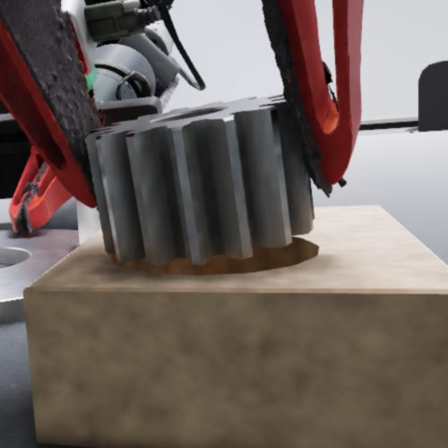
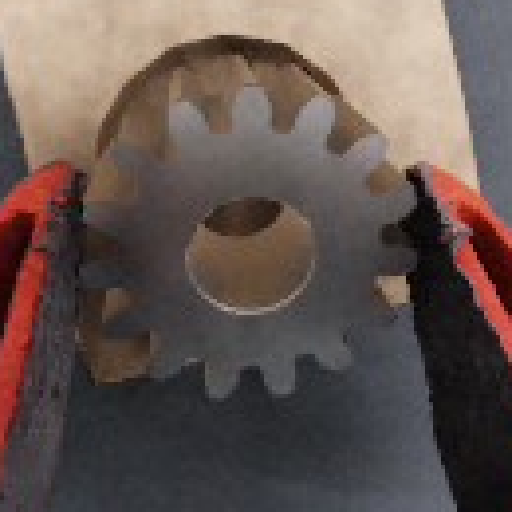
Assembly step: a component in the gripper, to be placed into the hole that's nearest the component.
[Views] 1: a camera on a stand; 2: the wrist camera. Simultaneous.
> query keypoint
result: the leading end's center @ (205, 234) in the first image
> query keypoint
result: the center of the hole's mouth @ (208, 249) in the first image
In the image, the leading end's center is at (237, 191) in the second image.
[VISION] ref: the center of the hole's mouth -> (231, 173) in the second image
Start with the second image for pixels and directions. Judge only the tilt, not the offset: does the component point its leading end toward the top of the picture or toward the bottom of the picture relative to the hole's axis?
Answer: up
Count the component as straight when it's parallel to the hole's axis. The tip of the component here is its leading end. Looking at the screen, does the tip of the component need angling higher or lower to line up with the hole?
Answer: Lower
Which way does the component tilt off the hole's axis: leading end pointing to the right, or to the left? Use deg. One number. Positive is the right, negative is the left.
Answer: +3.7
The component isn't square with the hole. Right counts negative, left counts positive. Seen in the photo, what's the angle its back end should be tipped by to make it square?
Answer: -3.7°
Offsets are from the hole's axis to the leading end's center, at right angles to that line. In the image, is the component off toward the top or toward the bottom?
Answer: Bottom
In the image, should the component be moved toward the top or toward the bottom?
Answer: Top
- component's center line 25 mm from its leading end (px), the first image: (188, 115)
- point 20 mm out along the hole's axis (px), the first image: (203, 156)
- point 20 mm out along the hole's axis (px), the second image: (251, 201)
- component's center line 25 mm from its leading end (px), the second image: (251, 256)
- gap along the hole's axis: 3.9 mm
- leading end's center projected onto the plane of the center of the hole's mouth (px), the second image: (234, 186)
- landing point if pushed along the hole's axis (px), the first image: (206, 252)
